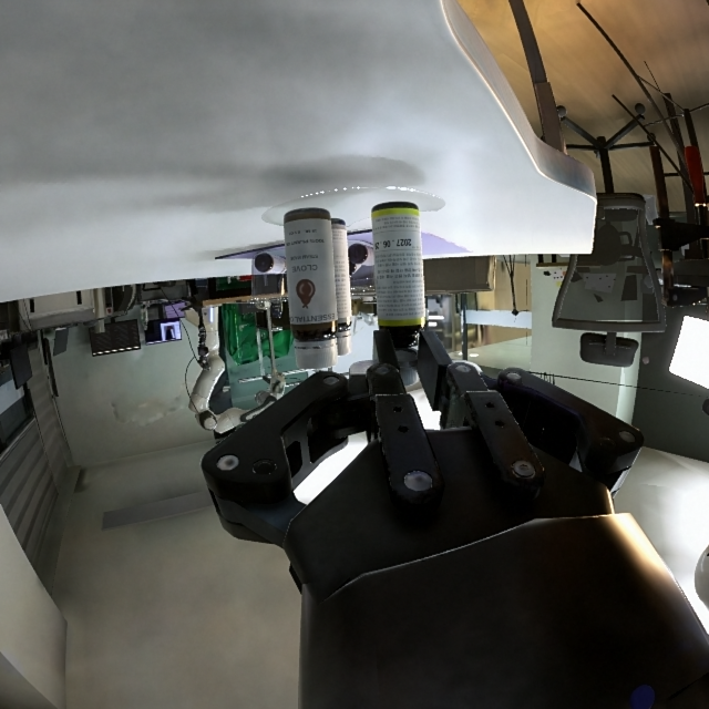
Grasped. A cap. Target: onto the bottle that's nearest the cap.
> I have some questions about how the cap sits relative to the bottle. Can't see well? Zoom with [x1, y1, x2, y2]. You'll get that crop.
[340, 320, 460, 440]
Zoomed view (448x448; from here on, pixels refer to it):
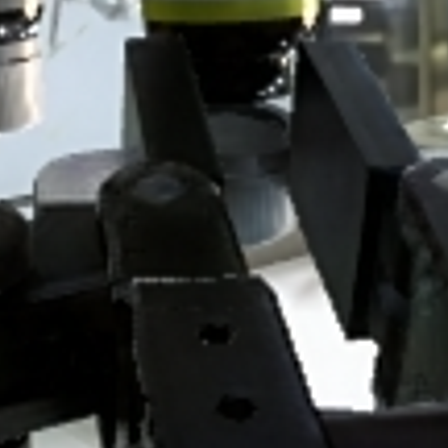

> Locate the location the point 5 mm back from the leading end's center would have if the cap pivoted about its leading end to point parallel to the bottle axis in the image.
[227, 159]

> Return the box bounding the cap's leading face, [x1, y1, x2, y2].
[146, 94, 306, 154]

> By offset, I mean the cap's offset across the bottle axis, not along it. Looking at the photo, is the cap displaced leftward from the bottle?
Yes

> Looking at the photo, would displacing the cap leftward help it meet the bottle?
No

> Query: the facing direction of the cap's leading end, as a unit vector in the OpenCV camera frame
[0.01, -0.93, -0.38]

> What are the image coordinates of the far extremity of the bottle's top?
[233, 83]

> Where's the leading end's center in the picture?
[226, 122]

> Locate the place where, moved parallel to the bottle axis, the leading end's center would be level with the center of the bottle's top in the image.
[225, 95]

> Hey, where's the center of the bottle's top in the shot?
[233, 93]

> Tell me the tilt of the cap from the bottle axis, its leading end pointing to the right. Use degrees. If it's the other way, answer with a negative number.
5.4

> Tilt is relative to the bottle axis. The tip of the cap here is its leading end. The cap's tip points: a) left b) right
b

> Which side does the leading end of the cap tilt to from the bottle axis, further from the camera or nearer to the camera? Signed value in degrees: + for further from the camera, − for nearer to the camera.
-10.7

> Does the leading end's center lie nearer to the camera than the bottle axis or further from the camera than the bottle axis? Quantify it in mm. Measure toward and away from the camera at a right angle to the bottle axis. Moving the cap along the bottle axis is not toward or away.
Unclear from this view: probably between 6.0 mm nearer and 8.0 mm further. A closer look or another angle would help.

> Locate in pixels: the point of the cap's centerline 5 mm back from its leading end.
[224, 157]

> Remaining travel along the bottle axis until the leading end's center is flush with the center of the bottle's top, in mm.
3.8 mm
